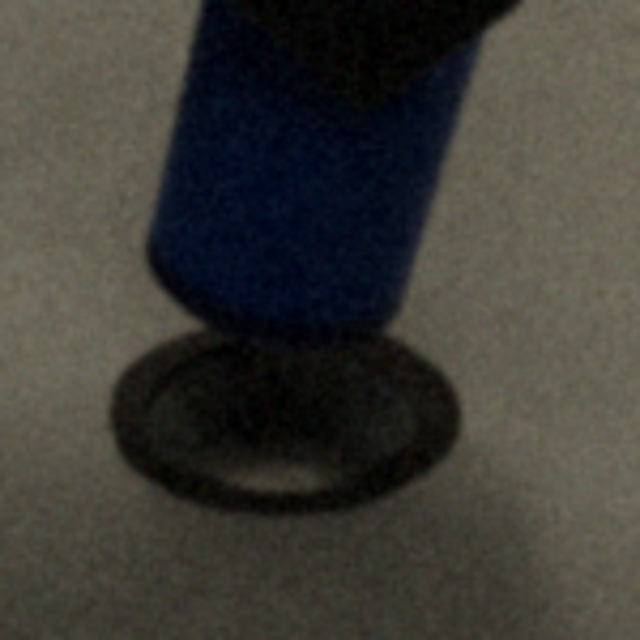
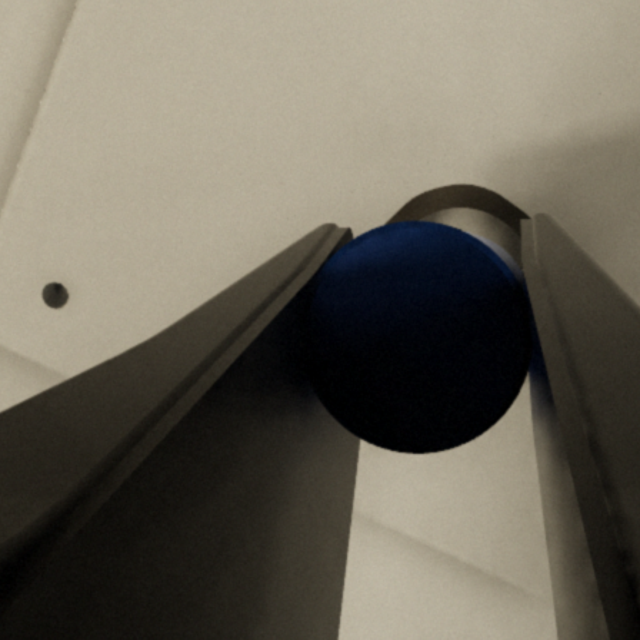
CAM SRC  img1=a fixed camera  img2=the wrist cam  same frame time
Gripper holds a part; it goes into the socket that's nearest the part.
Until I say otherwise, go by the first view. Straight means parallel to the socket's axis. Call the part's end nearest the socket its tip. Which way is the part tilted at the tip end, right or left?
Left

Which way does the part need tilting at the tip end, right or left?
Right
